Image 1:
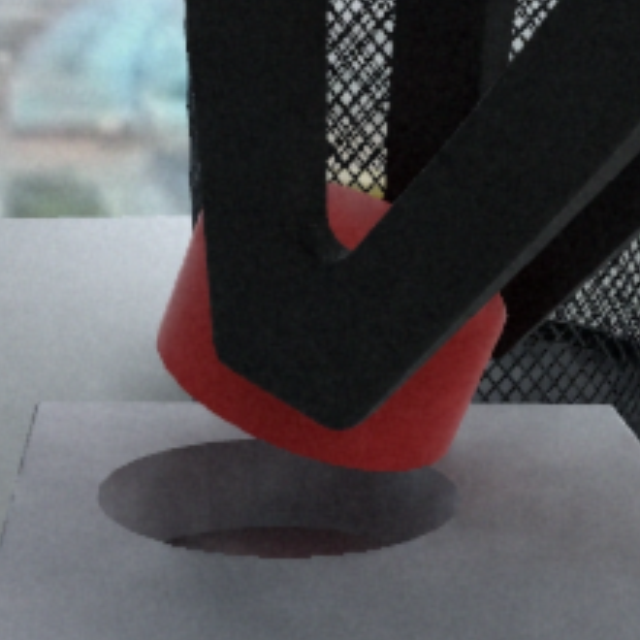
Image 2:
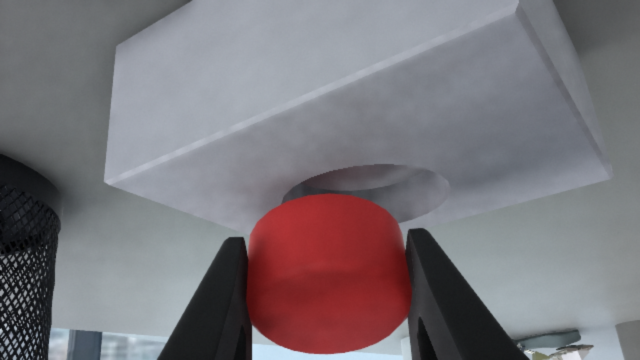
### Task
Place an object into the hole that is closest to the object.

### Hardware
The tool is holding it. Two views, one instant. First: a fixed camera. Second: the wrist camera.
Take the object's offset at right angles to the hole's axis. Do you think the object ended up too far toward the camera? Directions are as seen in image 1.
No
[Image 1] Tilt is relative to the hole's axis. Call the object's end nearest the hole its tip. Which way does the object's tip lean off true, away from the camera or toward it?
Away
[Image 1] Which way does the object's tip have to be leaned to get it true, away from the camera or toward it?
Toward
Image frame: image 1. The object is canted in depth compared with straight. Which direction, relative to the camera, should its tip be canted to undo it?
Toward the camera
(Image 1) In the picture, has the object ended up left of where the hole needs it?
No
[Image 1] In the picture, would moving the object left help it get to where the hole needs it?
Yes
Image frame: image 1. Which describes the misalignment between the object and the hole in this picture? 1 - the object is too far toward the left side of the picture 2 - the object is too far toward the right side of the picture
2
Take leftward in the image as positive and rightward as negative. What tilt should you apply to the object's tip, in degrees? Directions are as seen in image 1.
-18°
